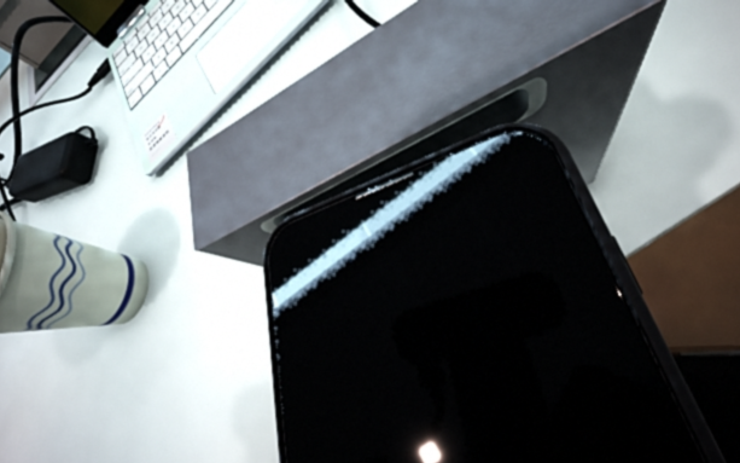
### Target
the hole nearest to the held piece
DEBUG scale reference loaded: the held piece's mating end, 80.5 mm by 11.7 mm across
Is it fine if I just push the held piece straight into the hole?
Not yet. Swing the held piece's tail end 4° right, pivoting on its leading end. Shift the held piece 2 mm right and 9 mm away from the camera. Then push it straight in.

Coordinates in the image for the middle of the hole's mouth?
(390, 171)

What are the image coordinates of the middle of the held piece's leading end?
(387, 180)

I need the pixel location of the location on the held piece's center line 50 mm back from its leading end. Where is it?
(437, 380)

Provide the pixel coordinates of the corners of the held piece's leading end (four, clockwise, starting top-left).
(274, 218), (513, 112), (516, 136), (296, 228)

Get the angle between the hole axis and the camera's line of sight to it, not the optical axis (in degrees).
58°

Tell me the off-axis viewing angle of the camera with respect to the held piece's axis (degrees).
59°

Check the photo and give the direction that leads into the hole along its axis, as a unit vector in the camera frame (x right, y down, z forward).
[-0.28, -0.89, 0.37]

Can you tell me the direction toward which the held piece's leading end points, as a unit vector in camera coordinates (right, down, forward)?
[-0.21, -0.91, 0.37]

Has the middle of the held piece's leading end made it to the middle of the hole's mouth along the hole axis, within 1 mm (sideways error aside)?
No

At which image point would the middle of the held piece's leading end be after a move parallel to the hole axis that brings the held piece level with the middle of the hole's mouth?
(379, 156)
